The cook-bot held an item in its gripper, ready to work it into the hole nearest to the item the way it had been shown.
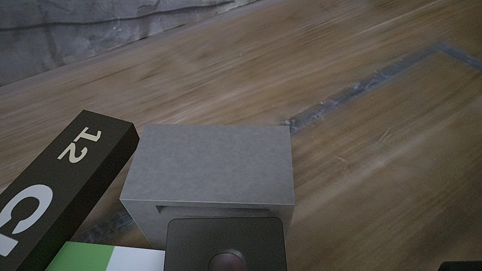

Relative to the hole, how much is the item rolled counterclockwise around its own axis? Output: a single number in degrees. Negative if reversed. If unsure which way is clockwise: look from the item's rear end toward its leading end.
-4

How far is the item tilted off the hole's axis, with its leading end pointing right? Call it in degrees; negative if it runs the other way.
-5

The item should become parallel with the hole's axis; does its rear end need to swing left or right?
Left

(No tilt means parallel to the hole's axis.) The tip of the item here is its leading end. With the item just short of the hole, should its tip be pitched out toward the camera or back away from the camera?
Back away from the camera

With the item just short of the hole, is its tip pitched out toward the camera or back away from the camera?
Out toward the camera

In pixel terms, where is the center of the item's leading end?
(225, 219)

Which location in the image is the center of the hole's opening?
(213, 211)

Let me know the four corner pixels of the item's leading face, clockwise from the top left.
(169, 218), (280, 216), (278, 221), (172, 222)

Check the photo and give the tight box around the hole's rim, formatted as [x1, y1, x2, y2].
[155, 205, 270, 217]

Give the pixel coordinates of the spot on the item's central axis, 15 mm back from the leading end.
(225, 248)

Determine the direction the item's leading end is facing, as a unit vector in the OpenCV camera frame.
[-0.03, -0.85, 0.52]

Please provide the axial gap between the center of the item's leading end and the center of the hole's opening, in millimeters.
4

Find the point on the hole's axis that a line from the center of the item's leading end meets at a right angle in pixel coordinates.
(212, 218)

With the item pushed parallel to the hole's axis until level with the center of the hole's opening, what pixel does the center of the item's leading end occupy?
(226, 212)

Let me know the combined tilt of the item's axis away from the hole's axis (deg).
10
